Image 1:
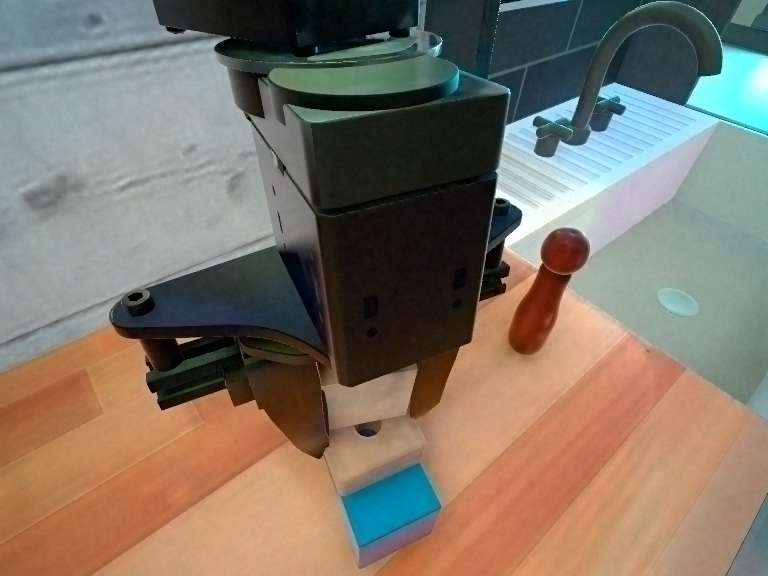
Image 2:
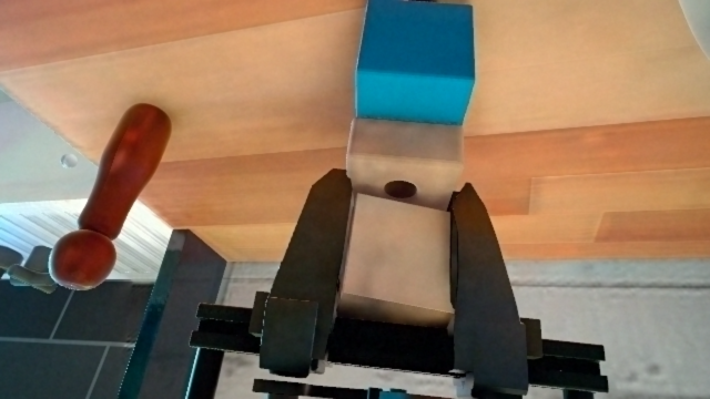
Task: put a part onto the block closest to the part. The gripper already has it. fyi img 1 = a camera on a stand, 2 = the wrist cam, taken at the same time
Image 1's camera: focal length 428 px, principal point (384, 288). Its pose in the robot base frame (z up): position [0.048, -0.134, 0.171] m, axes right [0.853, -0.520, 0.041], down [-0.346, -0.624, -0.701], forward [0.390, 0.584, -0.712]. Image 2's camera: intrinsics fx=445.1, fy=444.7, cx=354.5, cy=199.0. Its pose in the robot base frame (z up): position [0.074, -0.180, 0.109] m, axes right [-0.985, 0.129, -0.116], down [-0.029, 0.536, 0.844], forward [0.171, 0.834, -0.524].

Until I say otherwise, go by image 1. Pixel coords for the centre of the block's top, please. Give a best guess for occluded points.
(366, 421)
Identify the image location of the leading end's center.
(352, 383)
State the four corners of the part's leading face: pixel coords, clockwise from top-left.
(302, 354), (385, 340), (406, 414), (313, 433)
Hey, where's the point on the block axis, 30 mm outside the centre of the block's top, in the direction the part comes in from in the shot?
(368, 369)
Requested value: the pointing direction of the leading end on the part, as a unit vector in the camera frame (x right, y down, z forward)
[-0.07, 0.65, 0.75]
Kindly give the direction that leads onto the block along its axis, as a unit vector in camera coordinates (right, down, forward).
[-0.04, 0.70, 0.71]
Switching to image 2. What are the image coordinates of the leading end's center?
(397, 230)
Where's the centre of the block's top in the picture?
(400, 192)
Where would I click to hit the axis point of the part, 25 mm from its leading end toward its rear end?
(391, 311)
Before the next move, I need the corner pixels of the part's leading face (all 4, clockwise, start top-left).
(357, 192), (464, 214), (430, 262), (340, 244)
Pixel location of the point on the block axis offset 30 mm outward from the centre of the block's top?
(392, 295)
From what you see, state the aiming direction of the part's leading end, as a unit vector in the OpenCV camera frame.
[0.12, -0.80, 0.58]
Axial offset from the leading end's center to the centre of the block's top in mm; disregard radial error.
5.8 mm
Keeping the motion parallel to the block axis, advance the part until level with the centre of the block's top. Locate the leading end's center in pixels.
(398, 213)
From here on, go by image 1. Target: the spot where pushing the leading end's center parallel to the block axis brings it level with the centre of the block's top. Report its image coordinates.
(352, 392)
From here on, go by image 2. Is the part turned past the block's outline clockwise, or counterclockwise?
clockwise
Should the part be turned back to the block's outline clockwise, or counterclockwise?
counterclockwise
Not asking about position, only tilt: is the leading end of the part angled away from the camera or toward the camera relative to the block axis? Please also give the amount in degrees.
Away, 4 degrees
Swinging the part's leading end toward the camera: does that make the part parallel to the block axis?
Yes
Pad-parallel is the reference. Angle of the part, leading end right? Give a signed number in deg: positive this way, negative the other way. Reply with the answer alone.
0
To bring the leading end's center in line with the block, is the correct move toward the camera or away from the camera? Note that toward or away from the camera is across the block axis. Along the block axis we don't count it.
Toward
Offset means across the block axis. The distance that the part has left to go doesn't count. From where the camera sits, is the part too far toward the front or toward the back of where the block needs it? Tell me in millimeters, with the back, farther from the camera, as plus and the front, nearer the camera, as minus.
+11.8 mm
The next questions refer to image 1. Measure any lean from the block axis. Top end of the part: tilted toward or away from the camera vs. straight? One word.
toward
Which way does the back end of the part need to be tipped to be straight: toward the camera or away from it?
The back end needs to be tipped away from the camera.
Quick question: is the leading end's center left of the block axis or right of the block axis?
Left
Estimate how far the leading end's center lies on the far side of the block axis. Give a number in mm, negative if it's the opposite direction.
10.8
